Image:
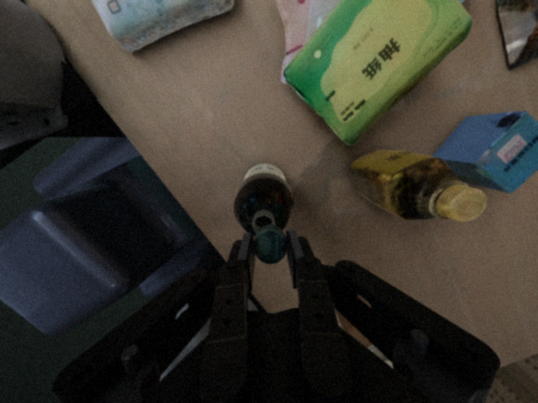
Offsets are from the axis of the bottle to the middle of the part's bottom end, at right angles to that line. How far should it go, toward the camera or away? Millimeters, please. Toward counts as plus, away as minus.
+3.2 mm
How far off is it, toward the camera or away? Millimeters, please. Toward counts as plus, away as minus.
-3.2 mm
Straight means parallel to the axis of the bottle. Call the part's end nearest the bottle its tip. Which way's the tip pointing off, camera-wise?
Away from the camera.
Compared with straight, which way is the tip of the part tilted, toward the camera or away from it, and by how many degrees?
Away from the camera, 12°
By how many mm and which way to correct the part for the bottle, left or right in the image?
5.2 mm left
